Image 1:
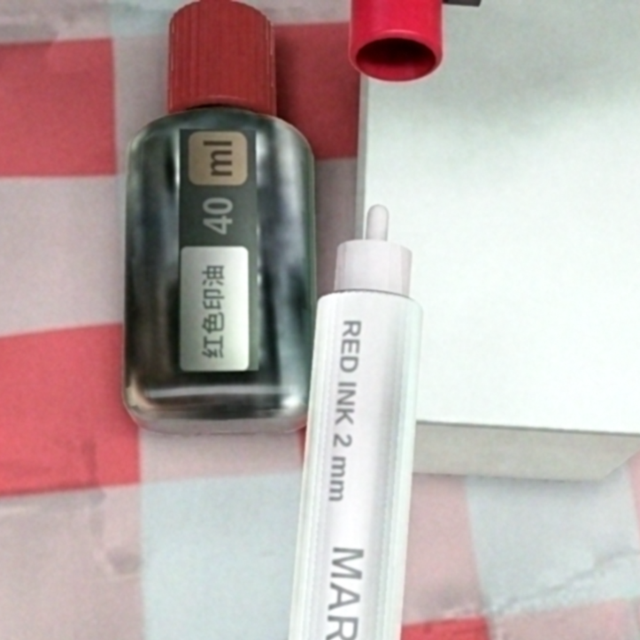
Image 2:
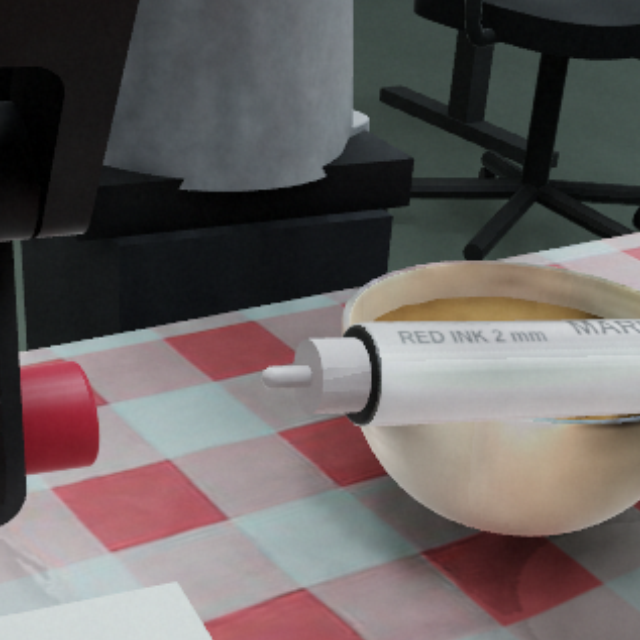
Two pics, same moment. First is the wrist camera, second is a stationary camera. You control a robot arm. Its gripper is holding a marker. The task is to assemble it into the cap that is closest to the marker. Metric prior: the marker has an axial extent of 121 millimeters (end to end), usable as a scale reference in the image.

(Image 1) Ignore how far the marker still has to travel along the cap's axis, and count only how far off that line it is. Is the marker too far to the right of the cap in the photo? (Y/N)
N

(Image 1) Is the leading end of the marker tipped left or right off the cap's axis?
right

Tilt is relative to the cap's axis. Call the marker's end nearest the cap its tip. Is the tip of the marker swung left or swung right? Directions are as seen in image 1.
It's swung right.

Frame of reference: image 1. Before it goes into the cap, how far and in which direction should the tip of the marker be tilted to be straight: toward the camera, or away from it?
4.7° away from the camera

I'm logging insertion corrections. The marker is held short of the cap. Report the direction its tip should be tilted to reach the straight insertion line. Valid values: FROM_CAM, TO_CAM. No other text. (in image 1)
FROM_CAM

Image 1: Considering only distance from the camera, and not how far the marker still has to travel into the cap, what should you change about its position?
Move it farther from the camera

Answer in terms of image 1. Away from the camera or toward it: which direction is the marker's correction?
Away from the camera.
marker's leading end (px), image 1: (379, 204)
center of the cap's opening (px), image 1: (396, 59)
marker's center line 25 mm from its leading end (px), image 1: (365, 377)
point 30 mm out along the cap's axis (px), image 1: (394, 249)
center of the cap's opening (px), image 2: (84, 413)
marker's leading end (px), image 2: (262, 378)
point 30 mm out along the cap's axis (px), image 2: (290, 383)
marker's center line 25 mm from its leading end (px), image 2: (421, 373)
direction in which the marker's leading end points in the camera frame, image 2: [-0.90, 0.09, -0.43]
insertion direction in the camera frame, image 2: [-0.88, 0.19, -0.43]
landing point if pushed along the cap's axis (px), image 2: (89, 402)
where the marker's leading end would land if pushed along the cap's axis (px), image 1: (381, 48)

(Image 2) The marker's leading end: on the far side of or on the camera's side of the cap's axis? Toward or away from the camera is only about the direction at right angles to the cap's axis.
camera's side

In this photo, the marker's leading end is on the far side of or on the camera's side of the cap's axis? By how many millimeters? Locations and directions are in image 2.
3 mm to the camera's side
